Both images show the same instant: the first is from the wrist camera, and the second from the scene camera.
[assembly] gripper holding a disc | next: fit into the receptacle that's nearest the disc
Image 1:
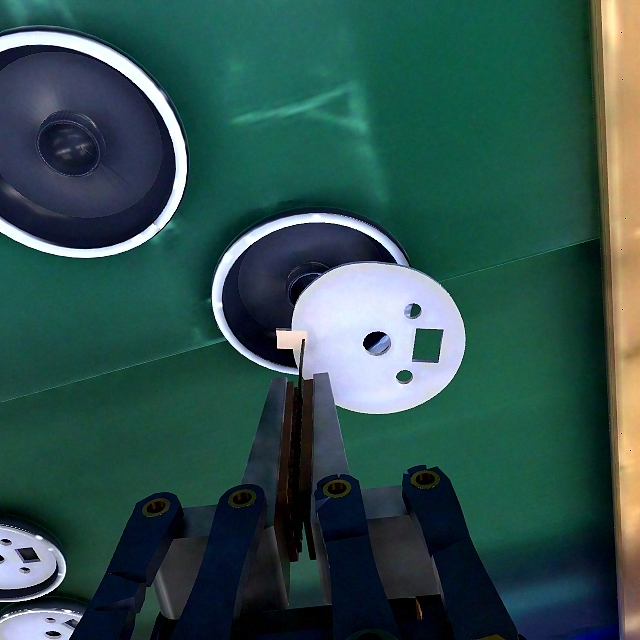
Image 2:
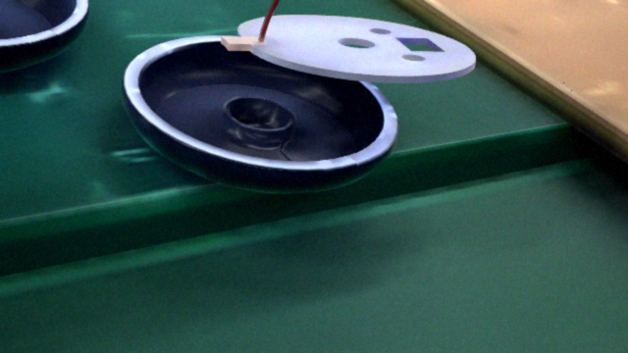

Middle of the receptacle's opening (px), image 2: (263, 96)
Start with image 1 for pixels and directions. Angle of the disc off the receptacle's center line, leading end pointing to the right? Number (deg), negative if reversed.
1.2
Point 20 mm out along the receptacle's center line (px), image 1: (317, 340)
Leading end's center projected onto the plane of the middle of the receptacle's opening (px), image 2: (334, 108)
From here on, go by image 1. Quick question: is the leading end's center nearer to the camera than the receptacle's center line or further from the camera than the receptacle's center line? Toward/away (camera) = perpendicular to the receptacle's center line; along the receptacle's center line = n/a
Further
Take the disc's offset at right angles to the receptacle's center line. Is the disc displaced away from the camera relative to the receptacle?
Yes
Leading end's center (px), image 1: (370, 342)
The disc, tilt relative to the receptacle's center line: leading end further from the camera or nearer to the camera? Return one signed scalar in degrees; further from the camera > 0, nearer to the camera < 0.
10.7
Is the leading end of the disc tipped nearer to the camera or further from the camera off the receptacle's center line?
Further
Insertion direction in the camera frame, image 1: [-0.06, -0.62, 0.78]
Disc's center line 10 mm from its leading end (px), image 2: (352, 8)
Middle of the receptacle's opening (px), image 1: (313, 301)
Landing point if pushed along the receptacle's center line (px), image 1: (364, 311)
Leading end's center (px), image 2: (347, 50)
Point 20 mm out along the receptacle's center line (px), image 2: (277, 19)
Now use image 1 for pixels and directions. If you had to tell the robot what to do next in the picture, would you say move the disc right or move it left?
I'd say move it left.
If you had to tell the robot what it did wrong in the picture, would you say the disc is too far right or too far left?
I'd say it's too far right.
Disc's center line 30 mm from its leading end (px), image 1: (378, 396)
